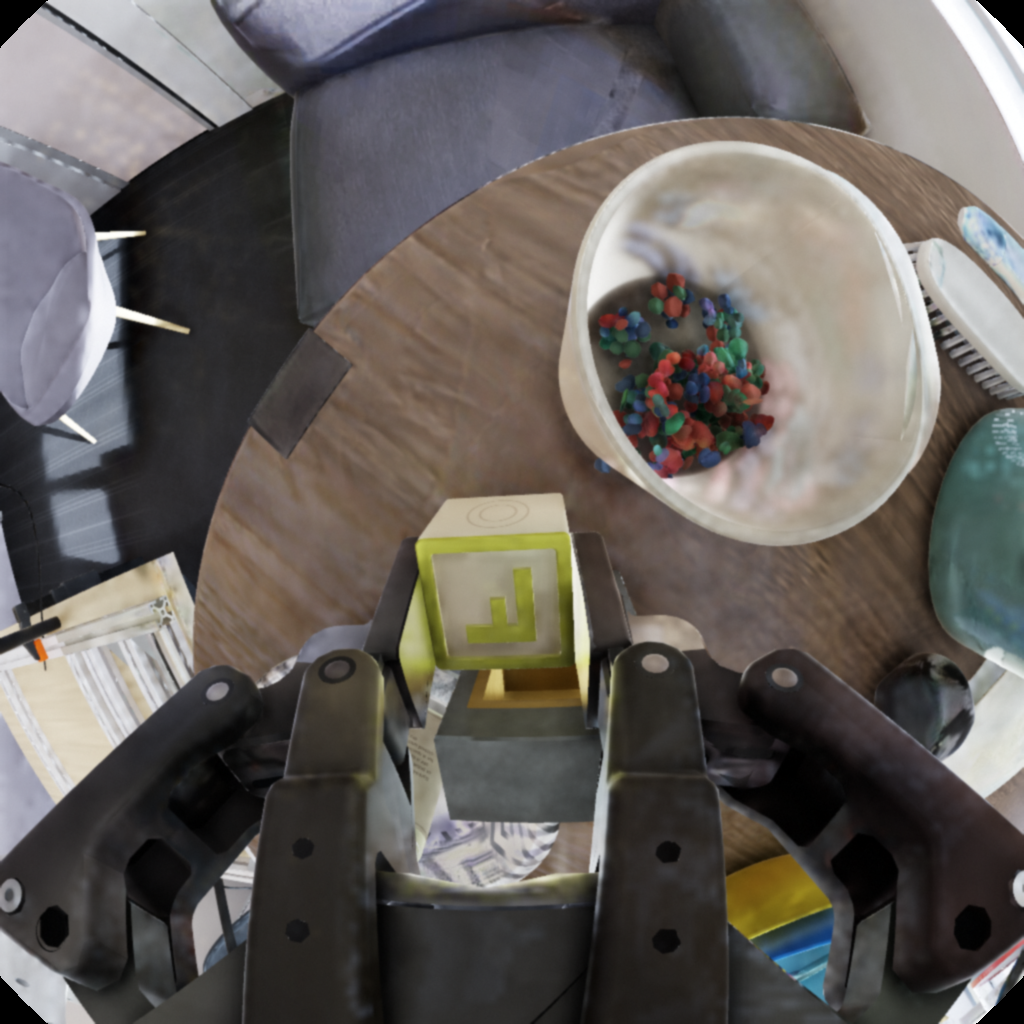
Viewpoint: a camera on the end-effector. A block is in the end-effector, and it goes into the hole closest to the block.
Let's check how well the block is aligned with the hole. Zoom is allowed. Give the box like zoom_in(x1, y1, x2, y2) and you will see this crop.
zoom_in(310, 420, 680, 790)
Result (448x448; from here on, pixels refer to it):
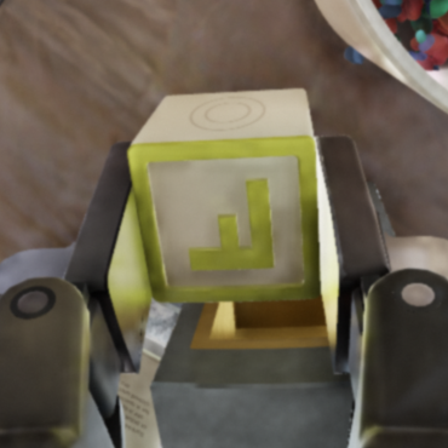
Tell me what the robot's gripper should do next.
Tilt the block's back end 6 degrees to the far side, pivoting on its leading end. Move the block 10 mm right and 3 mm to the far side. Then slide it straight in.
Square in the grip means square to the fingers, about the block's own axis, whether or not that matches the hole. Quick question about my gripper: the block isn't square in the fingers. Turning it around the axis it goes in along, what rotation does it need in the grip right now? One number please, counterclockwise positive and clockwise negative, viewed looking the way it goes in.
3°
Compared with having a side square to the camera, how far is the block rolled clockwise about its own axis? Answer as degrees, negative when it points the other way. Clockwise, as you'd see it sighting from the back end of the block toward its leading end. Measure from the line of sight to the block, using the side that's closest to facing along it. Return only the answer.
6
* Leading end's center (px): (241, 256)
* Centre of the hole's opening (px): (292, 296)
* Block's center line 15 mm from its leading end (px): (235, 185)
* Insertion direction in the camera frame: [0.07, 0.98, 0.17]
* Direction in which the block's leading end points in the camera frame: [0.07, 0.96, 0.28]
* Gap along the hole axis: 11 mm
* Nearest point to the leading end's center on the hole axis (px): (290, 246)
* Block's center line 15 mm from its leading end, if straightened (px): (235, 182)
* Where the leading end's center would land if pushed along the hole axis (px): (245, 307)
